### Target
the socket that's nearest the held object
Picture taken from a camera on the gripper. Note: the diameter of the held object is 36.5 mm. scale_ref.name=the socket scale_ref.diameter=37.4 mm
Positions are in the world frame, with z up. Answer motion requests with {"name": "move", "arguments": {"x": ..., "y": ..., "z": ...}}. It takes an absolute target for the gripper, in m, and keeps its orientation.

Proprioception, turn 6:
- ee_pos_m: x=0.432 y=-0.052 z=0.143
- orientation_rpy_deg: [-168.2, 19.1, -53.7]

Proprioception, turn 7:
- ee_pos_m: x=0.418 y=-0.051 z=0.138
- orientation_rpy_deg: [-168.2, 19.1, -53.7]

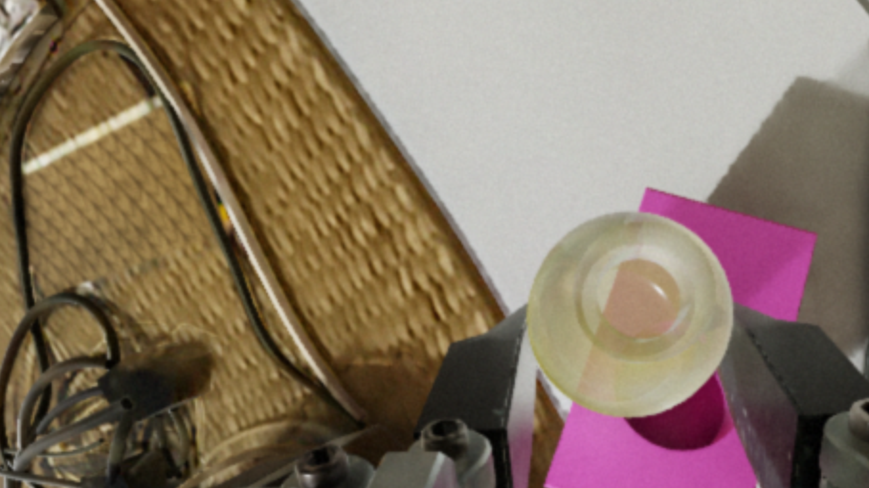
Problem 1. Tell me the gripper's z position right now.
0.138
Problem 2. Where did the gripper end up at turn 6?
x=0.432 y=-0.052 z=0.143
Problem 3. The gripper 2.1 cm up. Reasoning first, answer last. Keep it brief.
Now at x=0.418 y=-0.051 z=0.138
Move by x=0.000 y=0.000 z=0.021
x: 0.418 + 0.000 = 0.418
y: -0.051 + 0.000 = -0.051
z: 0.138 + 0.021 = 0.159
Answer: {"name": "move", "arguments": {"x": 0.418, "y": -0.051, "z": 0.159}}
